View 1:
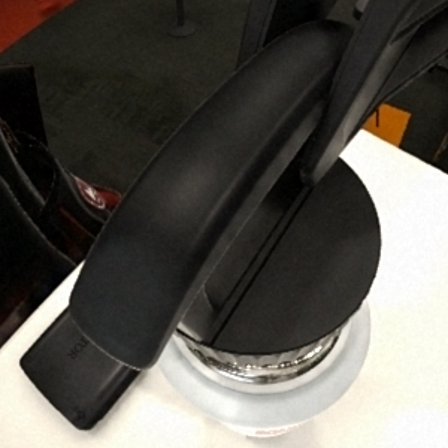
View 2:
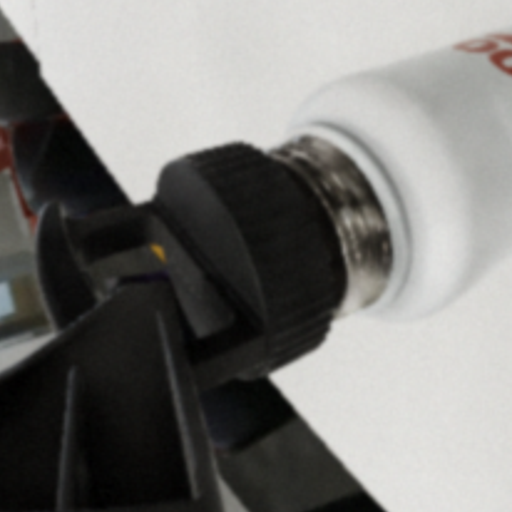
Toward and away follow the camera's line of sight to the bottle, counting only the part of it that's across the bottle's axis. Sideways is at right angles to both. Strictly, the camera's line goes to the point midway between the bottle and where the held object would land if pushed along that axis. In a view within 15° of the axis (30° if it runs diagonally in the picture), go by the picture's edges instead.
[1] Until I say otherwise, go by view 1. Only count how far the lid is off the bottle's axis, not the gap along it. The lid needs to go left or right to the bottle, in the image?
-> Right

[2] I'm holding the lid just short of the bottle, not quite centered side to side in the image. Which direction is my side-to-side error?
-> Leftward.

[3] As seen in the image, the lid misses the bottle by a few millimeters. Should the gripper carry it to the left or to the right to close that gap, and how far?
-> To the right, 2 mm

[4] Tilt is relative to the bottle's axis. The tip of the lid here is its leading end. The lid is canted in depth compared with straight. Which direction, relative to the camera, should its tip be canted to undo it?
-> Toward the camera

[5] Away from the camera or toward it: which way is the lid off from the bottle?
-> away

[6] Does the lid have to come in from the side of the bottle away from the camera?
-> Yes
